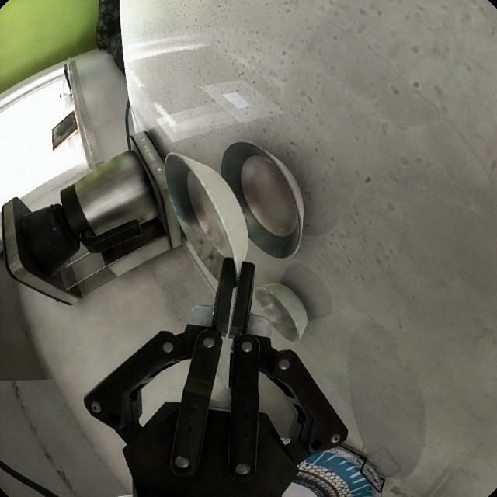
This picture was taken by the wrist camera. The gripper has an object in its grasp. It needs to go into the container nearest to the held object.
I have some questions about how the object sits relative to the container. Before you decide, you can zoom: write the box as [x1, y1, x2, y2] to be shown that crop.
[180, 80, 400, 300]
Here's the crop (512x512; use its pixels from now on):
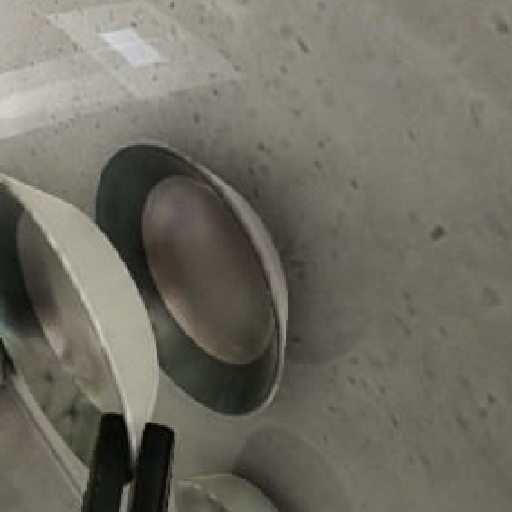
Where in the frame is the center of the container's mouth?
(173, 286)
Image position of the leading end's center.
(100, 304)
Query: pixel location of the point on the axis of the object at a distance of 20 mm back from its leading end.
(34, 335)
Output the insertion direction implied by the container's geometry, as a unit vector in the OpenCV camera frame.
[0.80, -0.46, 0.38]
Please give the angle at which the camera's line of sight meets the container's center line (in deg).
61°
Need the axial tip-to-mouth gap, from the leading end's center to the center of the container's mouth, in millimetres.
26.8 mm
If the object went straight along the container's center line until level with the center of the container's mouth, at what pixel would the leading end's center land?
(179, 268)
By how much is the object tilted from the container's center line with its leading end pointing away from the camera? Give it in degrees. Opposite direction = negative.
0
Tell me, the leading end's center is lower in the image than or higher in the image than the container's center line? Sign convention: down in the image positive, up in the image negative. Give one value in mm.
-4.2
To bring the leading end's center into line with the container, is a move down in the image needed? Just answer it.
yes
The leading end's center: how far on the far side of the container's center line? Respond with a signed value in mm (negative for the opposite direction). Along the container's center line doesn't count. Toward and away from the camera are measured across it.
-7.7
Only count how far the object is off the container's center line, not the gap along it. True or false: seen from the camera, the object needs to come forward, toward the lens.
False
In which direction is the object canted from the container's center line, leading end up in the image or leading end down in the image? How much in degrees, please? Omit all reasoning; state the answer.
0°
